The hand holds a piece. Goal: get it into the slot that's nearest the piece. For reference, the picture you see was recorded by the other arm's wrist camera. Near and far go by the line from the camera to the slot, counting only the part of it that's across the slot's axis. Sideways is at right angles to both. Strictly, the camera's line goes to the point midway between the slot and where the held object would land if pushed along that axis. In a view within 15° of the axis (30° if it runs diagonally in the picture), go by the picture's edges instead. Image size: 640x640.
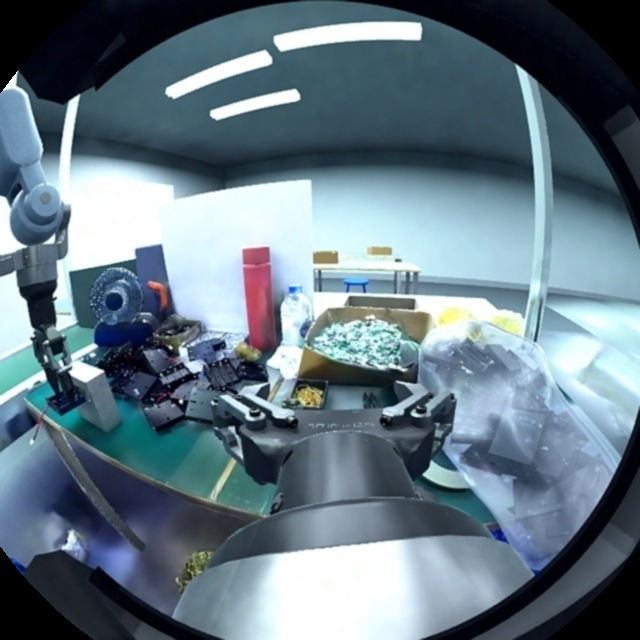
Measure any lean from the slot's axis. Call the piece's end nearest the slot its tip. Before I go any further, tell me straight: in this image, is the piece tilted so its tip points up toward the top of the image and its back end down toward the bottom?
No
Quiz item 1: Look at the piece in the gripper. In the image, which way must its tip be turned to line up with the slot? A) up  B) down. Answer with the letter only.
A
